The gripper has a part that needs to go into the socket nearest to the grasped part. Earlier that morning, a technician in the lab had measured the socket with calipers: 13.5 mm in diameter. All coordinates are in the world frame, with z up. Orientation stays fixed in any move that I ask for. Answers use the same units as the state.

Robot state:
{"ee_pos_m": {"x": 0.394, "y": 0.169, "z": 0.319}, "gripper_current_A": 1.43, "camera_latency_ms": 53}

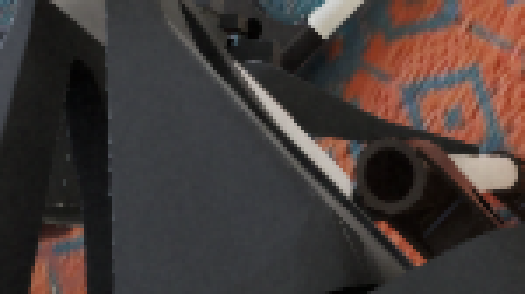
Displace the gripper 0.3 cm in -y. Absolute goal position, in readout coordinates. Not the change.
{"x": 0.394, "y": 0.166, "z": 0.319}
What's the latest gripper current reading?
1.43 A
